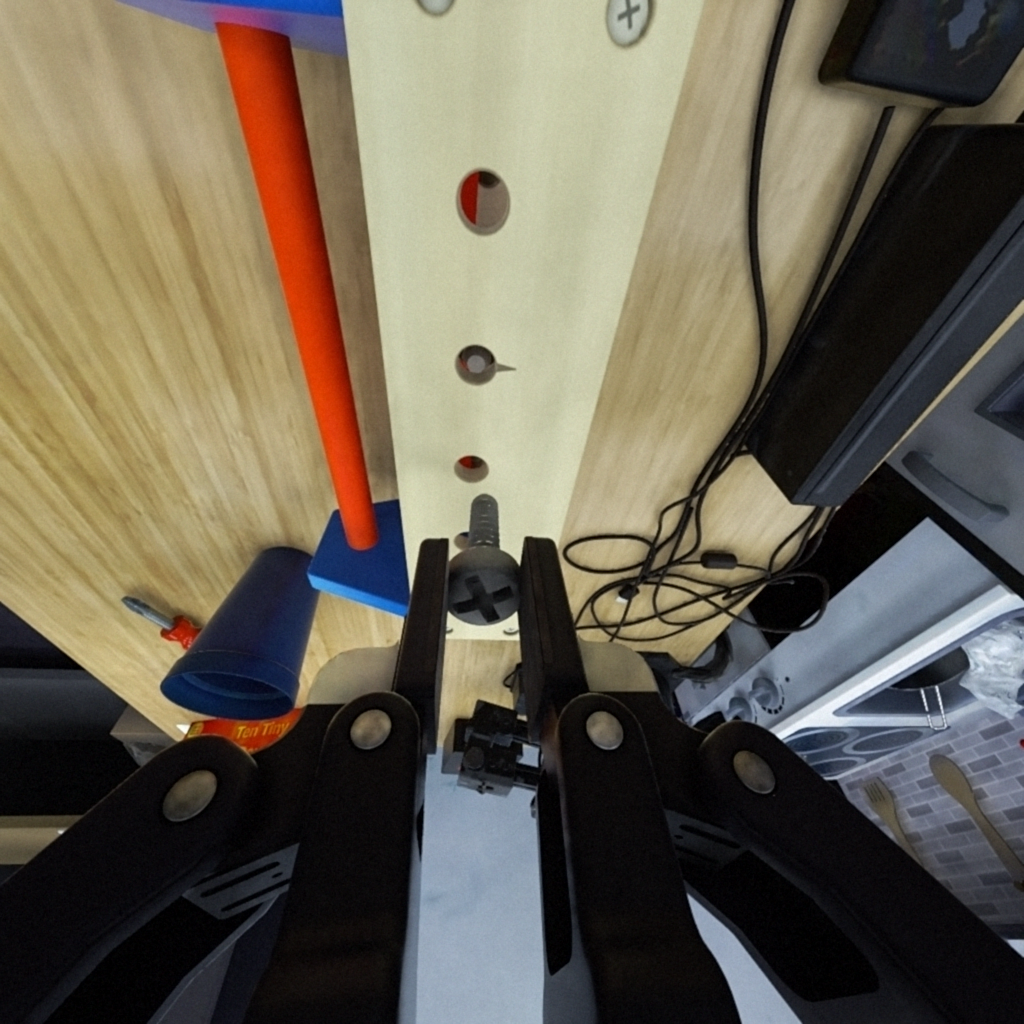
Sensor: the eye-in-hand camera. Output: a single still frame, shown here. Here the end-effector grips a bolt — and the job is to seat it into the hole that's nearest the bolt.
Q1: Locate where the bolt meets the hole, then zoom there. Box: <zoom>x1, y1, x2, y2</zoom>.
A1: <zoom>370, 420, 550, 600</zoom>
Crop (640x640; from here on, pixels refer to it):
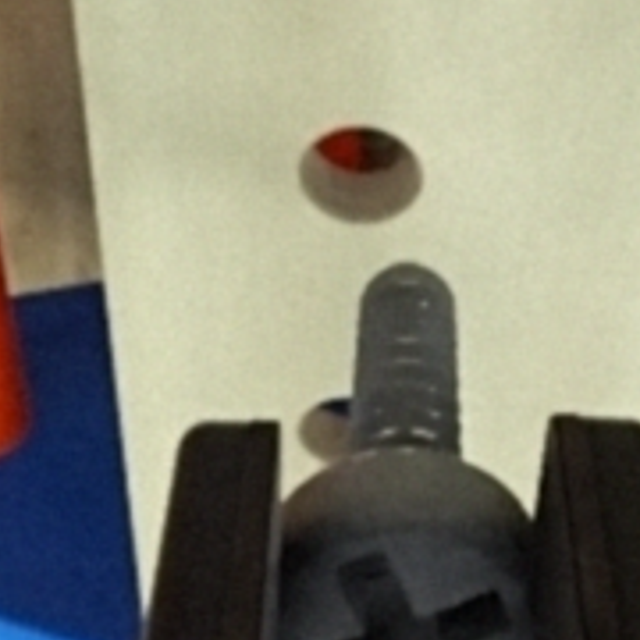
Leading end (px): (408, 284)
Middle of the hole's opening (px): (361, 176)
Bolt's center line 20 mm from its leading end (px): (405, 396)
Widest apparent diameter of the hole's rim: 116 px
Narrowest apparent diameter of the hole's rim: 92 px
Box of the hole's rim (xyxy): [303, 129, 419, 221]
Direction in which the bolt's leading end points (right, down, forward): [-0.05, -0.49, 0.87]
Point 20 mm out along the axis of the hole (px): (352, 304)
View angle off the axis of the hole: 38°
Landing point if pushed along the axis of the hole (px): (411, 166)
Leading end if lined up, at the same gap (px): (353, 295)
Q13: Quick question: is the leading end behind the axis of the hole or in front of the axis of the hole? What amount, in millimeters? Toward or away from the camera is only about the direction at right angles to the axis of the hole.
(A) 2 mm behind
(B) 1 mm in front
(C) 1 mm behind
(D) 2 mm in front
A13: D
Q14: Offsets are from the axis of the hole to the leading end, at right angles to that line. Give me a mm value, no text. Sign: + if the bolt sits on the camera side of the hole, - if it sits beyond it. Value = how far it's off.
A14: 2
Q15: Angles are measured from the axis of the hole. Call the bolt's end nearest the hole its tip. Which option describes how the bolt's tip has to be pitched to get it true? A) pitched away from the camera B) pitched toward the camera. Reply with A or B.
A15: B
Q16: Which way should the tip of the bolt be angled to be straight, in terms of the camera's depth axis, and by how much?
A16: Toward the camera, 14°
